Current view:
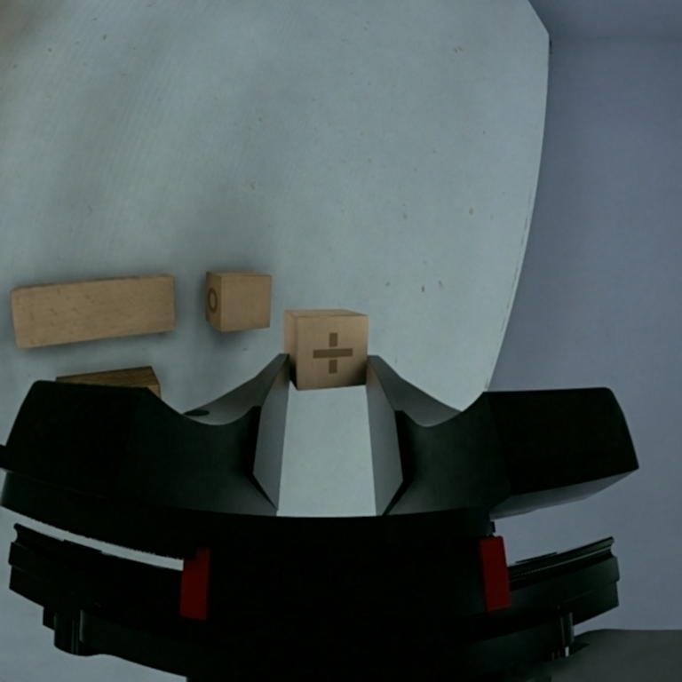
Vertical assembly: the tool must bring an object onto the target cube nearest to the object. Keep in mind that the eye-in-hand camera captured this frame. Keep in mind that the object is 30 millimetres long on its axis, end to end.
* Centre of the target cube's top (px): (246, 303)
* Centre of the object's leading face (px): (314, 340)
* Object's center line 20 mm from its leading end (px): (326, 348)
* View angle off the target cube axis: 25.2°
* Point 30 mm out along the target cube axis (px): (271, 314)
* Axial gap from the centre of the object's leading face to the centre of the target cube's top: 42 mm
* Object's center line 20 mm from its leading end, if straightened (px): (340, 352)
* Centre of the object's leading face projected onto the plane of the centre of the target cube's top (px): (274, 321)
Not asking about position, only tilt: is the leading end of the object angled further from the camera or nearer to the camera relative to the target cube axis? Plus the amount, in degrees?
20.7° further
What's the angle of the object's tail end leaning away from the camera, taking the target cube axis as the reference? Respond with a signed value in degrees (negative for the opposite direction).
-20.7
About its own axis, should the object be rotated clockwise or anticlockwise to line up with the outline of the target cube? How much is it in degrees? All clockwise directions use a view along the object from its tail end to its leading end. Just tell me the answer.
0.8° clockwise
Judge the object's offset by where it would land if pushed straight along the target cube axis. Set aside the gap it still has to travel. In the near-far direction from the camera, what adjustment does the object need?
Move it nearer the camera.
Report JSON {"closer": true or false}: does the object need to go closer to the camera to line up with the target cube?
{"closer": true}
